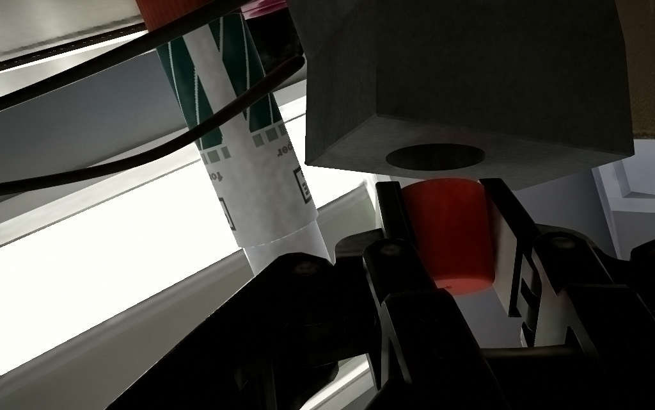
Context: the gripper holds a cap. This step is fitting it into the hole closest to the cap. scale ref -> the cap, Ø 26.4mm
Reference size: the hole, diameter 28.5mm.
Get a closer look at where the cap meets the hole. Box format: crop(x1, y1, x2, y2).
crop(270, 110, 530, 370)
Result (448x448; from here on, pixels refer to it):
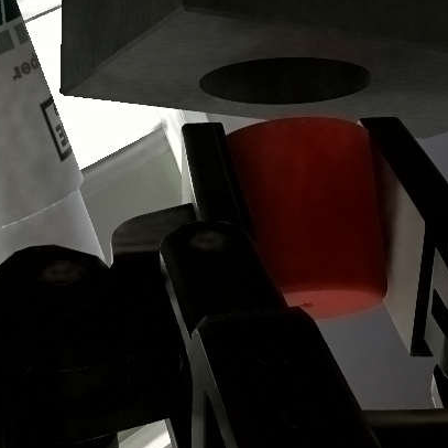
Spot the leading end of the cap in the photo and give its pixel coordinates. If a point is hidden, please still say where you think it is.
(289, 147)
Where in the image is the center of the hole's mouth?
(284, 82)
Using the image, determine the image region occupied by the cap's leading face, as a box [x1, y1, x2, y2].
[209, 115, 371, 174]
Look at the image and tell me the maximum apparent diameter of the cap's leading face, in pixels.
163 px
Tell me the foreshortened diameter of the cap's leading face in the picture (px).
56 px
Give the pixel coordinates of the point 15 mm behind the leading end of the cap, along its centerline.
(299, 235)
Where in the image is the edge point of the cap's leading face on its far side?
(290, 173)
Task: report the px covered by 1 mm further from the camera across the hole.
1.6
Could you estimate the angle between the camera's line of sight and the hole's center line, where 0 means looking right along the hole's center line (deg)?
74 degrees
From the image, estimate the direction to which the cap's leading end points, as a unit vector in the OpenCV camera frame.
[-0.04, -0.94, 0.35]
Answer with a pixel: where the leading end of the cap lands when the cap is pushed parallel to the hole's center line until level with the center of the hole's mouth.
(288, 82)
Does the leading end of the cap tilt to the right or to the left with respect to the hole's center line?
Left
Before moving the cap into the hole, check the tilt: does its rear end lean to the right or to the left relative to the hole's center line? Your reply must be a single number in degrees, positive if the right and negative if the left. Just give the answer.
5
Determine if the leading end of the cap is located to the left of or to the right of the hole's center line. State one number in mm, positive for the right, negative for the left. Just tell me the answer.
0.5
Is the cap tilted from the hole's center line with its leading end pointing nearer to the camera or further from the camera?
Further
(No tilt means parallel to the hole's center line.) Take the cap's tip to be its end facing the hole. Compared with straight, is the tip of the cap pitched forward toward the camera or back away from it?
The tip is pitched back away from the camera.
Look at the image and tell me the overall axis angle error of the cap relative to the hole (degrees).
10 degrees
